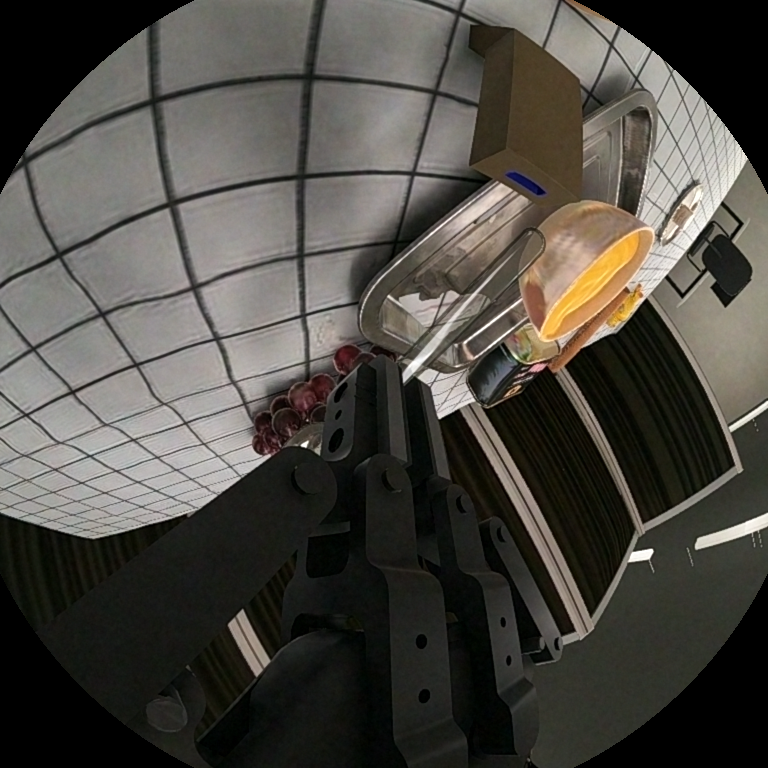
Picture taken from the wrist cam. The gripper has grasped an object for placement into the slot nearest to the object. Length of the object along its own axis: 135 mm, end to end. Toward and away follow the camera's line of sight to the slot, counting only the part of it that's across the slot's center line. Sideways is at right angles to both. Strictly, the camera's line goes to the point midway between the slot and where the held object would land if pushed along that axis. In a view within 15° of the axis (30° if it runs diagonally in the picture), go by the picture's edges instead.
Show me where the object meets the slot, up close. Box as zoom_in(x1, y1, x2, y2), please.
zoom_in(430, 100, 660, 330)
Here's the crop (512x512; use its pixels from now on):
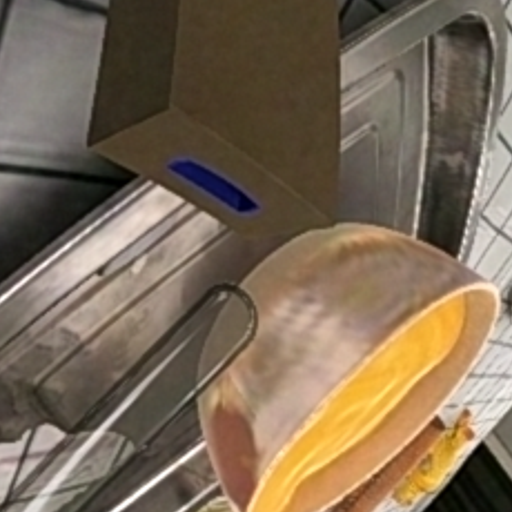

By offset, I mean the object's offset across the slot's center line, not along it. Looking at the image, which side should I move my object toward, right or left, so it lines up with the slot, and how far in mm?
Left, 6 mm

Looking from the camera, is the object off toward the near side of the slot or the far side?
Far side

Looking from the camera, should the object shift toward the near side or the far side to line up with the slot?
Near side

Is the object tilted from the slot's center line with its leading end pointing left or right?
right

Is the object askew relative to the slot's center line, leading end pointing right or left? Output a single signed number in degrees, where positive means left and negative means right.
-32

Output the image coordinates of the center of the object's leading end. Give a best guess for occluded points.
x=250, y=296

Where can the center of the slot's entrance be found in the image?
x=217, y=186

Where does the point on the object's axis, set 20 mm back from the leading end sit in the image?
x=152, y=396

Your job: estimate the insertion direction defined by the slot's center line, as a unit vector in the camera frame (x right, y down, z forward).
[0.20, -0.94, -0.26]

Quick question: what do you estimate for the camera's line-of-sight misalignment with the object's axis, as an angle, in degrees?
71

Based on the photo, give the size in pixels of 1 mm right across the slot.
7.6

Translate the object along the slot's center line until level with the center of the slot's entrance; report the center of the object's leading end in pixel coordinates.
x=261, y=212

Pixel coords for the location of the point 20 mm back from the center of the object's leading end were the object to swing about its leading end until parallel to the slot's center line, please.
x=225, y=438

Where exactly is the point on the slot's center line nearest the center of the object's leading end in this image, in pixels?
x=205, y=272
